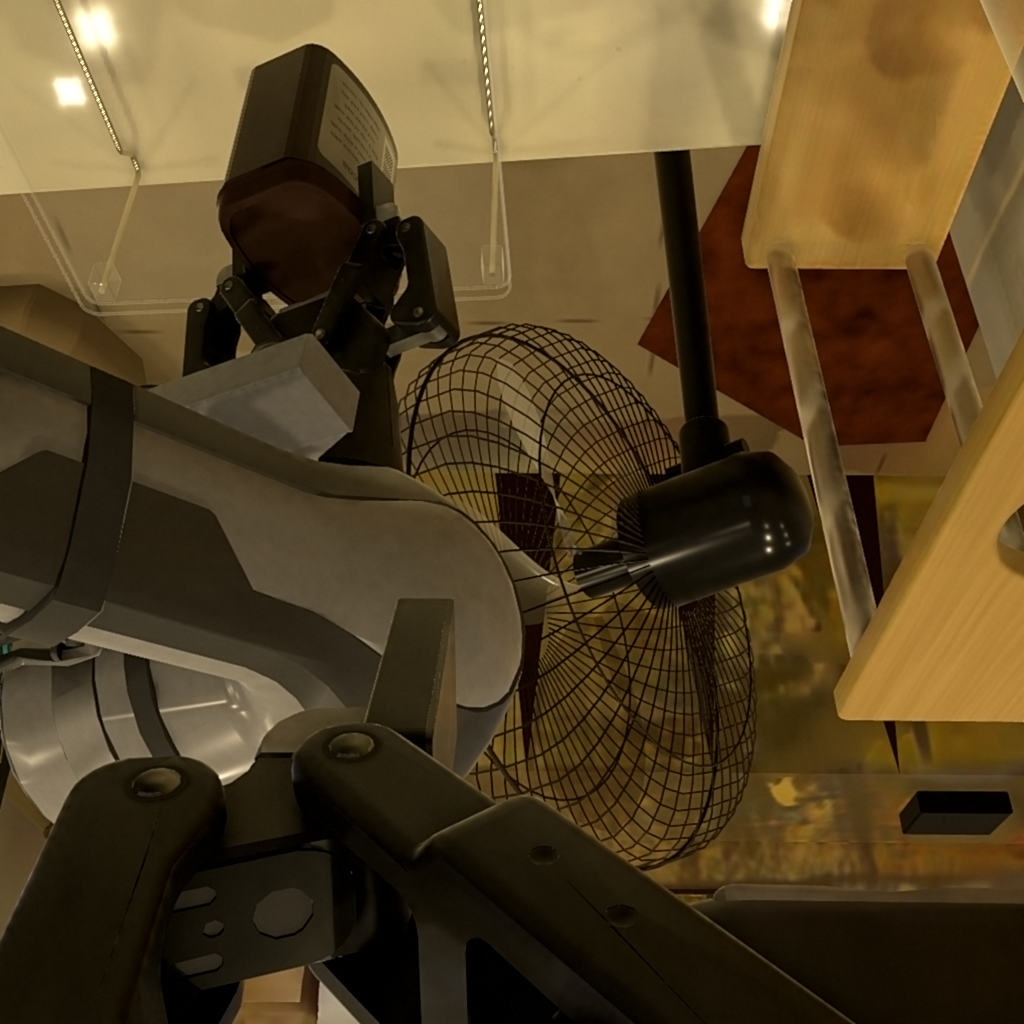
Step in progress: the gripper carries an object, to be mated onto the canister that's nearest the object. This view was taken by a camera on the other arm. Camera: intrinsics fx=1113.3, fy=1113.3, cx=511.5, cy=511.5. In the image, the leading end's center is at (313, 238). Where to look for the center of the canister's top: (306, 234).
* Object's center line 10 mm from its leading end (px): (312, 253)
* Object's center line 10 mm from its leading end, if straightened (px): (311, 252)
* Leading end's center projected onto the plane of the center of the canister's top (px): (318, 207)
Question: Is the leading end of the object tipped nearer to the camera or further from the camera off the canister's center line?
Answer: Nearer
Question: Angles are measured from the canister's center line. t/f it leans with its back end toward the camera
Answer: false
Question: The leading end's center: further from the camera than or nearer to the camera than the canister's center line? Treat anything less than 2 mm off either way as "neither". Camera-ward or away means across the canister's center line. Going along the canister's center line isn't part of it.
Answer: Nearer
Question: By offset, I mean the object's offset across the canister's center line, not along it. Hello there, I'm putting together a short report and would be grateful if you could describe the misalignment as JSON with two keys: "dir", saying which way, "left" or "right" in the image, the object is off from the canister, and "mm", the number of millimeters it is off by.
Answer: {"dir": "right", "mm": 3.9}
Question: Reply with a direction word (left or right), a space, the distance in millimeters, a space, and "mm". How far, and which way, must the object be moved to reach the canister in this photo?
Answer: left 3.9 mm
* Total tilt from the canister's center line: 6.1 degrees
